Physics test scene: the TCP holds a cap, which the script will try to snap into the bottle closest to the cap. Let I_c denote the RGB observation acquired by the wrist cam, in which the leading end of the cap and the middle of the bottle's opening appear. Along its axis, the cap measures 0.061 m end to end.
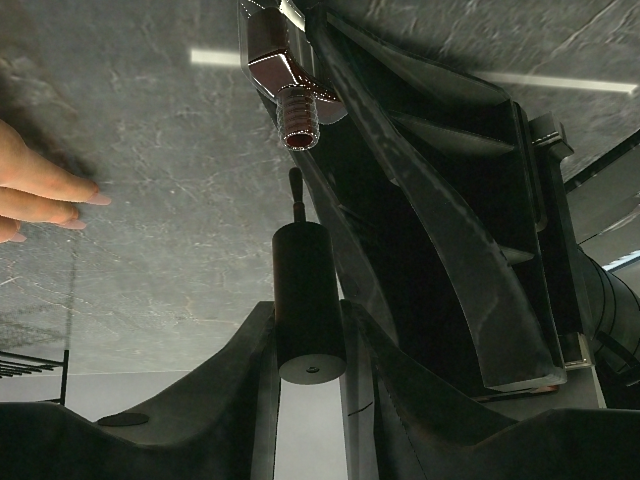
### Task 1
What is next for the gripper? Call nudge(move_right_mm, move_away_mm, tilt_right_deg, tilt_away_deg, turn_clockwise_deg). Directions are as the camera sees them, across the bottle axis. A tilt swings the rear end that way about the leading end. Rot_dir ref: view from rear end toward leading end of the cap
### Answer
nudge(1.9, -0.2, -1, 18, 0)
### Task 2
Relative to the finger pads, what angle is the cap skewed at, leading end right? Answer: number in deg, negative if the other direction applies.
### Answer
-4
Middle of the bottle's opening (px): (299, 140)
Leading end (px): (295, 170)
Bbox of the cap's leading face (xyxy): [288, 165, 302, 175]
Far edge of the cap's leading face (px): (295, 175)
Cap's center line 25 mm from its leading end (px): (301, 240)
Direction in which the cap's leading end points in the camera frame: [-0.09, -0.78, 0.62]
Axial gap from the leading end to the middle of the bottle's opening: 9 mm
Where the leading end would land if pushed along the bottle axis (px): (293, 141)
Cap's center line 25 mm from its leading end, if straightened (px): (300, 254)
